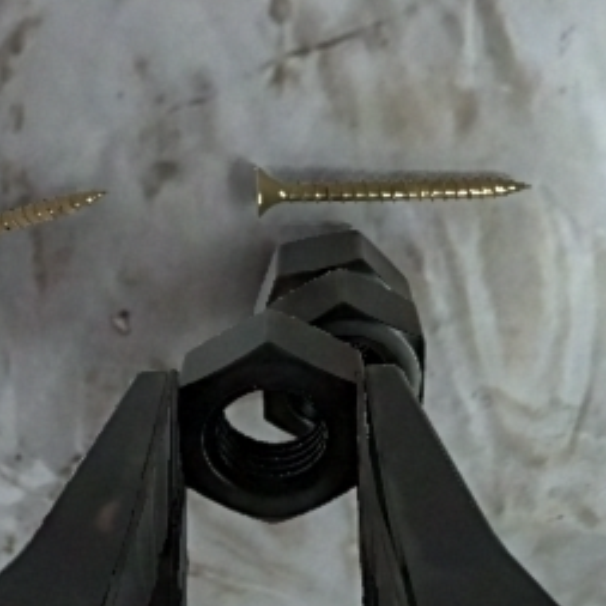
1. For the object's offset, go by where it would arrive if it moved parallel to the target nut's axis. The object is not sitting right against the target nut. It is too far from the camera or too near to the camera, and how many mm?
Too near to the camera, by 2.7 mm.
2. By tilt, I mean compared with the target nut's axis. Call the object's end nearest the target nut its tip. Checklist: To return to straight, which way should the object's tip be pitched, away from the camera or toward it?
The tip should be pitched 7° toward the camera.
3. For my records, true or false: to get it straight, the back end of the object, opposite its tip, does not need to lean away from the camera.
False
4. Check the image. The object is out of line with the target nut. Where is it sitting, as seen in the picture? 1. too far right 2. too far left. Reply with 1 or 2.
2
